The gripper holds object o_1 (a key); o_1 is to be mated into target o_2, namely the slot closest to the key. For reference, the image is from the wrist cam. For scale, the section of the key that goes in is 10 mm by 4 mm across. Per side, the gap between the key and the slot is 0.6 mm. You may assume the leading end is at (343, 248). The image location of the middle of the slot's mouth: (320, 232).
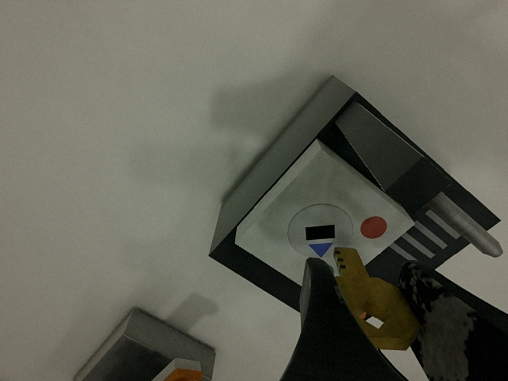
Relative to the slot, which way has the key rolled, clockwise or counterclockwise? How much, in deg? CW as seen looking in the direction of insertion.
clockwise, 8 degrees
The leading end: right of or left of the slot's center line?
right
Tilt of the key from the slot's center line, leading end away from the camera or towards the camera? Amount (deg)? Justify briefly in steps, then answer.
If it were straight, the key would be seen about 38° from end-on
It's seen about 33° from end-on
Its tail end leans 38 - 33 = 5° towards the camera, so its leading end points away from the camera
So: away, 5 degrees
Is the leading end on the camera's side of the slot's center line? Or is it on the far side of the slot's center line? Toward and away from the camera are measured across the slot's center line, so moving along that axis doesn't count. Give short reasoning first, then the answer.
Leading end at (343, 248), slot at (320, 232)
Gap along the axis ≈ 3.8 mm
Pushed straight in, it lands at (341, 244)
Its miss has a component of 16.6 px away from the camera
Scale that way ≈ 1.78 px/mm
Offset = 16.6 / 1.78 = 9.3 mm
So: far side
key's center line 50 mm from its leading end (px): (376, 333)
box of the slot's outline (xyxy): [306, 225, 333, 239]
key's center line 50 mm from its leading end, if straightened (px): (376, 344)
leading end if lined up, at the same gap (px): (321, 237)
